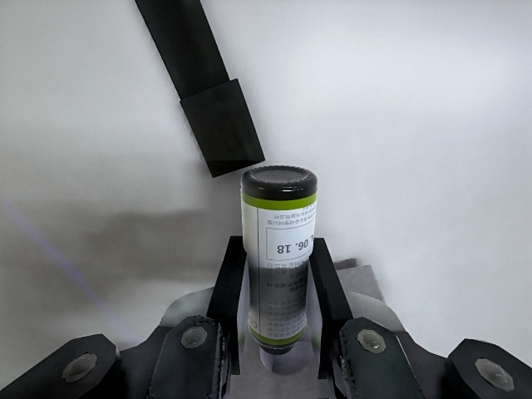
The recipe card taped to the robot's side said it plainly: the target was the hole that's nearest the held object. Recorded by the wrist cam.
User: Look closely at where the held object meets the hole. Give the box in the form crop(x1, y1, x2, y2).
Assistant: crop(130, 89, 440, 399)
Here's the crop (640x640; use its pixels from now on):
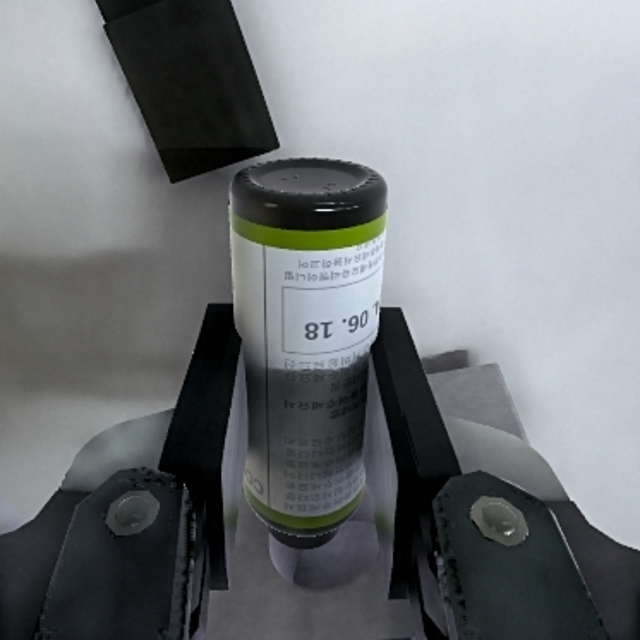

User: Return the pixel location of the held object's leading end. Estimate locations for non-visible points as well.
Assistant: [302, 510]

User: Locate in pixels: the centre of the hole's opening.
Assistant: [325, 526]

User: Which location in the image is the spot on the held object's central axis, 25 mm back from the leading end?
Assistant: [304, 412]

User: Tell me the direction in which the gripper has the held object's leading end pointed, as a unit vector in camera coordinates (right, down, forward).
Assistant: [0.00, 0.93, 0.38]

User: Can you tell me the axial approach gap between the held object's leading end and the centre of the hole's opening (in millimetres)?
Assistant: 5.3

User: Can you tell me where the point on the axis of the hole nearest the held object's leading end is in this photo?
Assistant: [317, 508]

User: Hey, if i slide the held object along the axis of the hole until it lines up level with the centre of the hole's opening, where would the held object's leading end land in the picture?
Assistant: [311, 528]

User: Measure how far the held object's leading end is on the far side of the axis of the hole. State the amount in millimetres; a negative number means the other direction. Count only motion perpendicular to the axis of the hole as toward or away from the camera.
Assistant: +1.2

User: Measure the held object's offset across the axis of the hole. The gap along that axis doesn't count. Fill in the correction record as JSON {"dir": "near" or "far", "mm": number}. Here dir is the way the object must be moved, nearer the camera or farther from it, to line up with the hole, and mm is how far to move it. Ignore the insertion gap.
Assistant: {"dir": "near", "mm": 1.2}

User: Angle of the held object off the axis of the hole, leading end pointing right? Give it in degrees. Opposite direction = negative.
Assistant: -18

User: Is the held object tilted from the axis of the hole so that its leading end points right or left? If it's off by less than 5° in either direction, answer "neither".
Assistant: left

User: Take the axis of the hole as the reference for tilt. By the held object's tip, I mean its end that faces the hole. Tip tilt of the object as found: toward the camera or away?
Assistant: As found, the tip is tilted 7° away from the camera.

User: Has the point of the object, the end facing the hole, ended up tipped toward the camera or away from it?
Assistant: Away from it

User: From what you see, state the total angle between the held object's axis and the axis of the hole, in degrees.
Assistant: 19
